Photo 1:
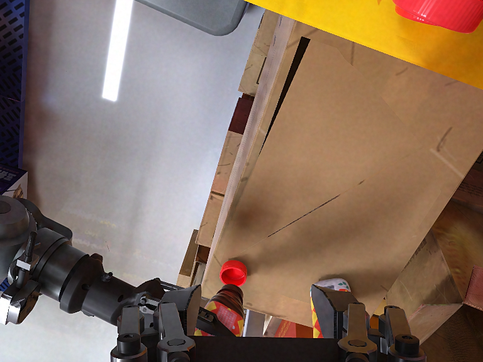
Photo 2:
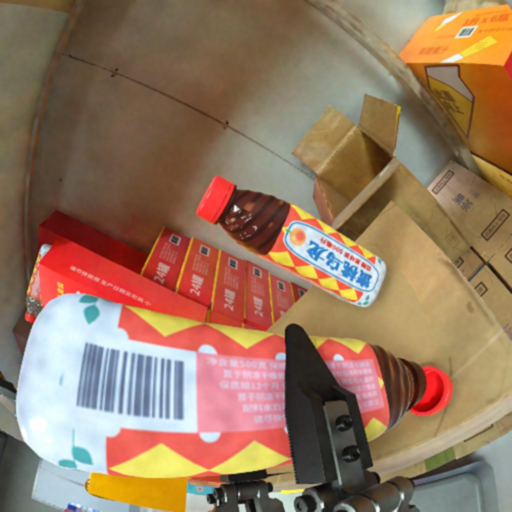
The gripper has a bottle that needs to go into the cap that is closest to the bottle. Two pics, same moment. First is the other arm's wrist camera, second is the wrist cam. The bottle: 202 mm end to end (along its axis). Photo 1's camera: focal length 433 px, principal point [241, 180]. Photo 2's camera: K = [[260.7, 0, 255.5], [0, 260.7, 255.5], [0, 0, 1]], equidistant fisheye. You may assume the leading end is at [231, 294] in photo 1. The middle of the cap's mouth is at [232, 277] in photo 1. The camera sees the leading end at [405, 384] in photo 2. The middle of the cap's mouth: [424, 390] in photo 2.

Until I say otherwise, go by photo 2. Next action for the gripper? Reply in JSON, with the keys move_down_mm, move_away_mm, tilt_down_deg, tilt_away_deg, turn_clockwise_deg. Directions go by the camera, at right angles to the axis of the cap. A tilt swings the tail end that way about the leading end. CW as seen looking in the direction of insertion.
{"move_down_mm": 2.8, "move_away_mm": -0.7, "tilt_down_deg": -12, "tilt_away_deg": -1, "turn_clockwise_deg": 0}

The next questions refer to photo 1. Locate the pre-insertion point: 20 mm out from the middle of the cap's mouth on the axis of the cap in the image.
[231, 287]

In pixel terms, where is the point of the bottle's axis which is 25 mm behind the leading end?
[227, 304]

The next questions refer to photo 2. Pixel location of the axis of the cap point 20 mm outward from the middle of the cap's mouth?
[413, 389]

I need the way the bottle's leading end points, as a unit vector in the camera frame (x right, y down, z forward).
[0.89, 0.22, 0.39]

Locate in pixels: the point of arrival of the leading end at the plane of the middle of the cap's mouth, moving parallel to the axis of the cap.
[424, 387]

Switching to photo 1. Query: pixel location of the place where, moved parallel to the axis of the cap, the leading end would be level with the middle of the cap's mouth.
[234, 278]
